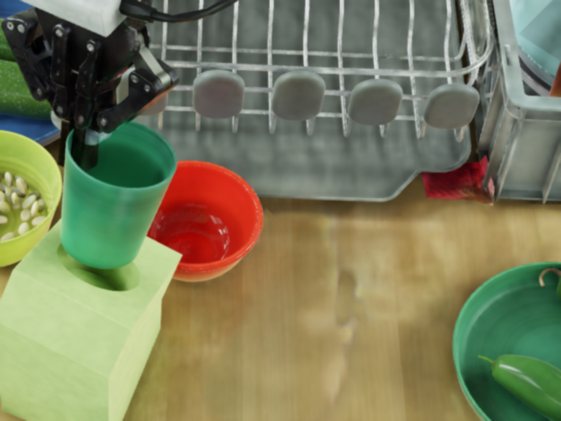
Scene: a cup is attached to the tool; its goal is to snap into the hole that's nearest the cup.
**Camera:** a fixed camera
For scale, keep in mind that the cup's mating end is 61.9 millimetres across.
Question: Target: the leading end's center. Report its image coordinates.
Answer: (99, 243)
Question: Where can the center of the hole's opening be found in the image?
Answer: (99, 264)
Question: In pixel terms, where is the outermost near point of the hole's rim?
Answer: (90, 284)
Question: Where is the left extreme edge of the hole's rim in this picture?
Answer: (58, 246)
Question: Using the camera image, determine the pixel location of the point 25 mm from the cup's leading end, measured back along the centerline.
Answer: (106, 216)
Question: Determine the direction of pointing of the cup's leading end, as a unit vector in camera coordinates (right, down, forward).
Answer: [-0.26, 0.75, 0.62]
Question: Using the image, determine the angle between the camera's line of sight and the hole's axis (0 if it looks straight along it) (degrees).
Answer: 61
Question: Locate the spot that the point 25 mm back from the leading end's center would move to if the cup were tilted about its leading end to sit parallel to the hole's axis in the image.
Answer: (112, 213)
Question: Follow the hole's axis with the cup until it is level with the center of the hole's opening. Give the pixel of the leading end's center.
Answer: (93, 257)
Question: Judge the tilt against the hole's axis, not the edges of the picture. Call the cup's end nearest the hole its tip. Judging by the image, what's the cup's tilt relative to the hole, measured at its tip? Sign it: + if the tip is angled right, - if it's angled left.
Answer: 7°
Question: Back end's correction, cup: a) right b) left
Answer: a
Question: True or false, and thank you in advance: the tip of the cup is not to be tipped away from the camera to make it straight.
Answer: True
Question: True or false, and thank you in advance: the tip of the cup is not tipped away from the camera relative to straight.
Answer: False
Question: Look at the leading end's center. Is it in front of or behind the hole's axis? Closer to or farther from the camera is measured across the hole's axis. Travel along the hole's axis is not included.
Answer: Behind
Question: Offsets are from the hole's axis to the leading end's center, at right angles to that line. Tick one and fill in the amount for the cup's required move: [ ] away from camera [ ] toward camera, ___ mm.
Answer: Toward camera, 5.4 mm
